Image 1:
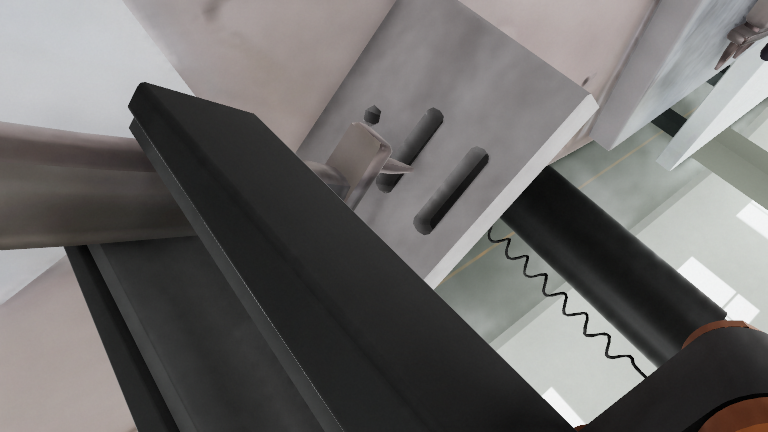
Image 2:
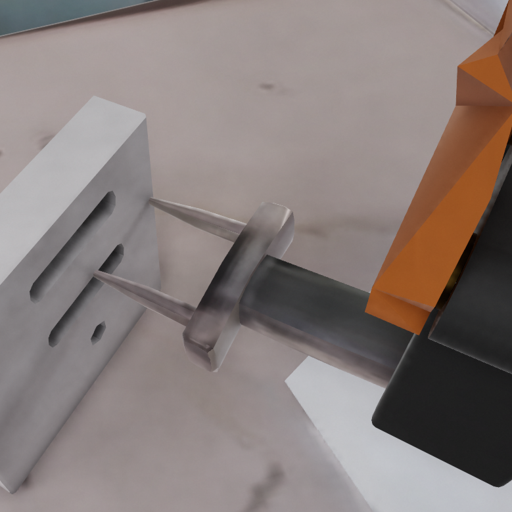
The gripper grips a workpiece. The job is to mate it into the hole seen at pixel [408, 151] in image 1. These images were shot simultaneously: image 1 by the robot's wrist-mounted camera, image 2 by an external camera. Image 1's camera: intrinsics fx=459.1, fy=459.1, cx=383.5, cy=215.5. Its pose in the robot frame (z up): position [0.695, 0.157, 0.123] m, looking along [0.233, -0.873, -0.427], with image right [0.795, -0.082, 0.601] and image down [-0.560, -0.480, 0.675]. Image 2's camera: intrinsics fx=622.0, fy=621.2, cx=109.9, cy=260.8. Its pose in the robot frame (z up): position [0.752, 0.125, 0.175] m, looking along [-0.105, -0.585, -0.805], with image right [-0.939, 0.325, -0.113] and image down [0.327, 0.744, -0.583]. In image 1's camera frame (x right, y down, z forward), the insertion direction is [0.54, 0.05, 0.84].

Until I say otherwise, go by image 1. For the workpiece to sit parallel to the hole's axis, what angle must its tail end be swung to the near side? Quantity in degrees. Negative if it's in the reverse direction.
-5

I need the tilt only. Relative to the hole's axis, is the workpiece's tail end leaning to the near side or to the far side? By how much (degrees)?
5 degrees to the near side

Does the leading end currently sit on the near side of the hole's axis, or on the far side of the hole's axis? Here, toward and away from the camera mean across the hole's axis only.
Far side

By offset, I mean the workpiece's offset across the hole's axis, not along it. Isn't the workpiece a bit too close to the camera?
No
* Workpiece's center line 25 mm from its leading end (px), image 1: [341, 199]
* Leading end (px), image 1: [388, 200]
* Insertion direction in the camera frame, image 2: [-0.82, -0.40, 0.40]
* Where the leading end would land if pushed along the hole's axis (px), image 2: [122, 234]
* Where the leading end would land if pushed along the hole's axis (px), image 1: [388, 200]
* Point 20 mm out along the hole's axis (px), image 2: [162, 332]
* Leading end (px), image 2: [123, 235]
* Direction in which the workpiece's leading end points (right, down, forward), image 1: [0.49, -0.02, 0.87]
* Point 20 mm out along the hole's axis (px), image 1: [371, 139]
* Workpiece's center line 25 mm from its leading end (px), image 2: [218, 272]
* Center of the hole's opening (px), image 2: [88, 293]

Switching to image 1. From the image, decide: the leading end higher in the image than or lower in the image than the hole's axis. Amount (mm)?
15.8 mm lower

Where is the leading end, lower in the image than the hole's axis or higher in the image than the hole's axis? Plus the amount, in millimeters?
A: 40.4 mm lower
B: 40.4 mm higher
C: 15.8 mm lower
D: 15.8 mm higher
C
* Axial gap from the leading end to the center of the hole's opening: 0.3 mm

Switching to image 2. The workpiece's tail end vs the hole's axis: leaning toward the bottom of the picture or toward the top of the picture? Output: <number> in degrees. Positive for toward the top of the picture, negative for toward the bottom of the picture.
3

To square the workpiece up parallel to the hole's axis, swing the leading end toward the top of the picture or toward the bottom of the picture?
Up
